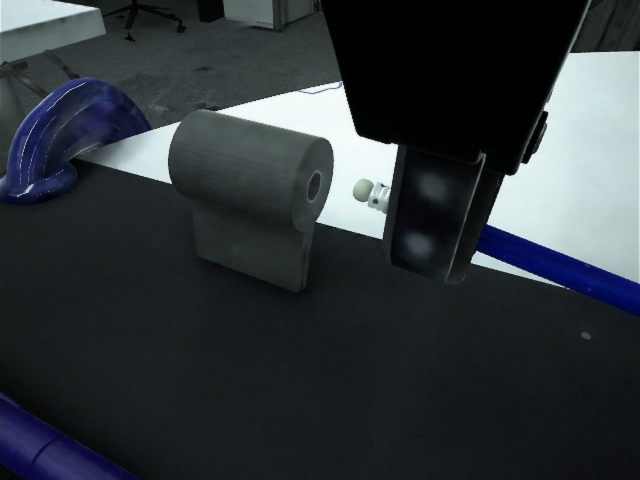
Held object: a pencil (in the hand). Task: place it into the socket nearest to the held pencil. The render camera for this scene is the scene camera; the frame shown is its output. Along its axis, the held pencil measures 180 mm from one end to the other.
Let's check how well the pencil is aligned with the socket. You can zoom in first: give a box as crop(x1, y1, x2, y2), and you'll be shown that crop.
crop(280, 110, 400, 230)
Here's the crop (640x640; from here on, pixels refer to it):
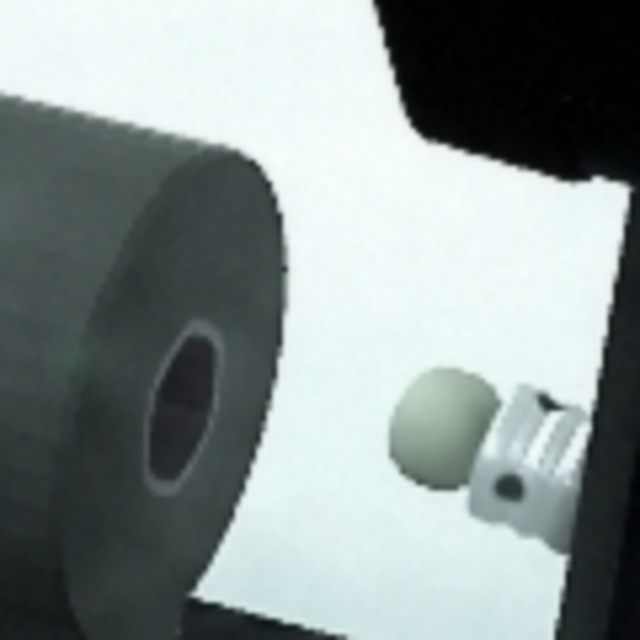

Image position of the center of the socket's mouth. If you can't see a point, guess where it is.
[183, 408]

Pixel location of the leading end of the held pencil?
[394, 408]

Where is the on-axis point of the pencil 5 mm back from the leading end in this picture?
[485, 445]

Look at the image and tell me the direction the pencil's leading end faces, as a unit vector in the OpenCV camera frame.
[-0.88, -0.39, 0.25]

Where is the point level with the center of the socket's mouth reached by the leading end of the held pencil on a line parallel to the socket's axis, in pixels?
[185, 352]

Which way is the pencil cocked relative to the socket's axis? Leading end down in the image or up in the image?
Up

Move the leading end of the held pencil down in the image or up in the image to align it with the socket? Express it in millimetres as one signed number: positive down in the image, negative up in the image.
+2.8

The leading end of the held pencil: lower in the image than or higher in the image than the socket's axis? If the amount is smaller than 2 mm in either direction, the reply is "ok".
Higher

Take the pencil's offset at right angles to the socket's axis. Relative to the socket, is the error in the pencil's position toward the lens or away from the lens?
Toward the lens

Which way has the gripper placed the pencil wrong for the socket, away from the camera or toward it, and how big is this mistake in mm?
Toward the camera, 1.7 mm.

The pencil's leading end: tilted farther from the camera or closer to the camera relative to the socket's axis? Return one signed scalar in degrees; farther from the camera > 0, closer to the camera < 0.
-3

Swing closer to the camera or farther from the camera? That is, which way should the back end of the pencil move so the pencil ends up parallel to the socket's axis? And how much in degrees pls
3° closer

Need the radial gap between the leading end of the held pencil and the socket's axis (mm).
3.3
